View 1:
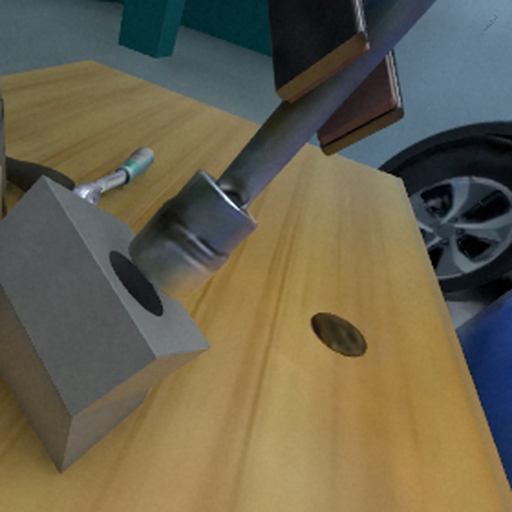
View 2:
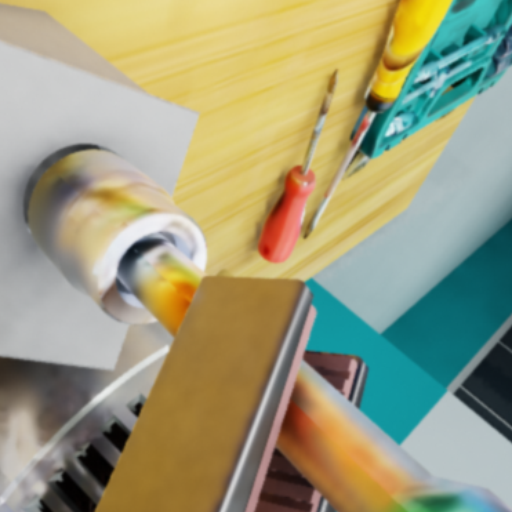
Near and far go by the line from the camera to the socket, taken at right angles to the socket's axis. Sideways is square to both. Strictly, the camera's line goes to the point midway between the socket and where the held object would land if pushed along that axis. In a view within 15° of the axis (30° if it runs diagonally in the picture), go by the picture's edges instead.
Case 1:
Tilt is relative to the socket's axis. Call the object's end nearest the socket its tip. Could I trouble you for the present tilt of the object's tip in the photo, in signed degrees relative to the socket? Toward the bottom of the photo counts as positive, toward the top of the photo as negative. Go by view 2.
-7°

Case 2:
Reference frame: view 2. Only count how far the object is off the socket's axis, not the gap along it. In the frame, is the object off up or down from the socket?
up

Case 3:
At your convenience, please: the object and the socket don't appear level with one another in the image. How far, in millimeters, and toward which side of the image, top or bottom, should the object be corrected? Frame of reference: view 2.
Toward the bottom, 1.7 mm

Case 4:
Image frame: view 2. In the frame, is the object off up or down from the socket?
up

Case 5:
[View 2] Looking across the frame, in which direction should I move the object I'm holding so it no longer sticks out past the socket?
To the right.

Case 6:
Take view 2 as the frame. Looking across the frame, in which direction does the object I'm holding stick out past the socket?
To the left.

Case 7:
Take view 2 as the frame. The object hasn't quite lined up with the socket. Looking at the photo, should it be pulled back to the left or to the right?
It should be pulled back to the right.

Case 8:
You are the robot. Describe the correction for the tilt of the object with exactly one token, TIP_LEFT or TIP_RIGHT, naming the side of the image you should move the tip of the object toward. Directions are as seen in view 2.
TIP_RIGHT

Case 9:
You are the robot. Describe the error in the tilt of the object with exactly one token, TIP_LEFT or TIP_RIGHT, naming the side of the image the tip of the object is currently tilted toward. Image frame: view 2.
TIP_LEFT

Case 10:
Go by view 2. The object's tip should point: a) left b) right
b
